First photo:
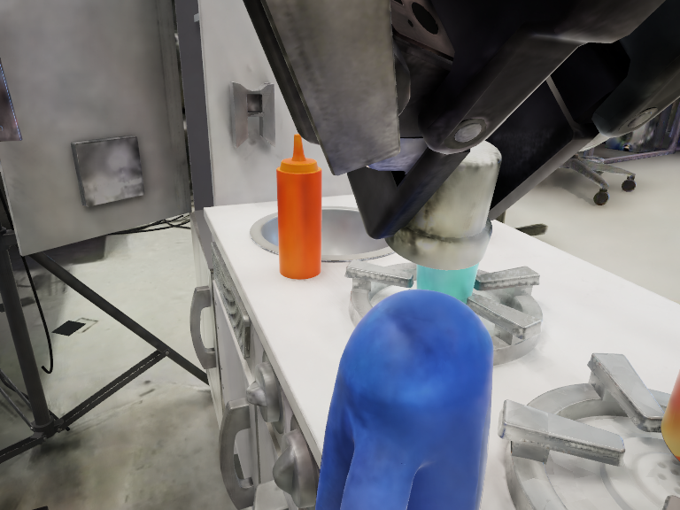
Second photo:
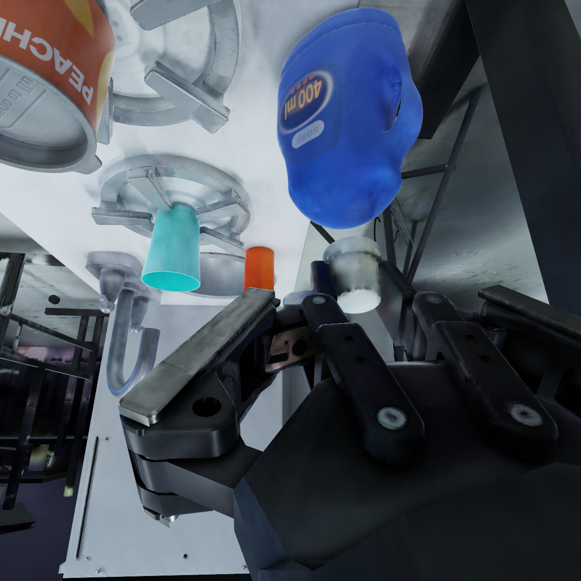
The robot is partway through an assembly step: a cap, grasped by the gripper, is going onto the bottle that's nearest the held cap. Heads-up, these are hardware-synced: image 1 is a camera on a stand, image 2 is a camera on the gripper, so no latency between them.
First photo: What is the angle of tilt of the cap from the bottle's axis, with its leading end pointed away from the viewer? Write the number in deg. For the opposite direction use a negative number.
11
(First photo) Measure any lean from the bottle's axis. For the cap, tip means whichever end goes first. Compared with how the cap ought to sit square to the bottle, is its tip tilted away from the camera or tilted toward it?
Away from the camera
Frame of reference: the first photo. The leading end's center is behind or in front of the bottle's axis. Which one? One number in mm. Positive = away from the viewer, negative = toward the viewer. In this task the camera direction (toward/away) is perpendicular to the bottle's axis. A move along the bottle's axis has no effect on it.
-1
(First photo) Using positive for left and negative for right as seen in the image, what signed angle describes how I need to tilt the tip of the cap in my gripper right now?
-8°
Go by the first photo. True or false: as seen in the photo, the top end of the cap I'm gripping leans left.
False
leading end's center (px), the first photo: (433, 240)
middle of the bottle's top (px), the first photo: (421, 301)
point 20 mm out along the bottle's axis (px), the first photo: (428, 229)
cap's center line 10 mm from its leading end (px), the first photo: (442, 205)
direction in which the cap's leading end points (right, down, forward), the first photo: [-0.11, 0.82, 0.56]
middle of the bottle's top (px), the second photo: (349, 221)
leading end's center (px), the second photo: (351, 254)
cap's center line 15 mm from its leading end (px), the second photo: (355, 282)
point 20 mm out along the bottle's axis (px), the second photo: (352, 261)
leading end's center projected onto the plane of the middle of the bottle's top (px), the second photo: (349, 220)
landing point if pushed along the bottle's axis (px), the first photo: (426, 303)
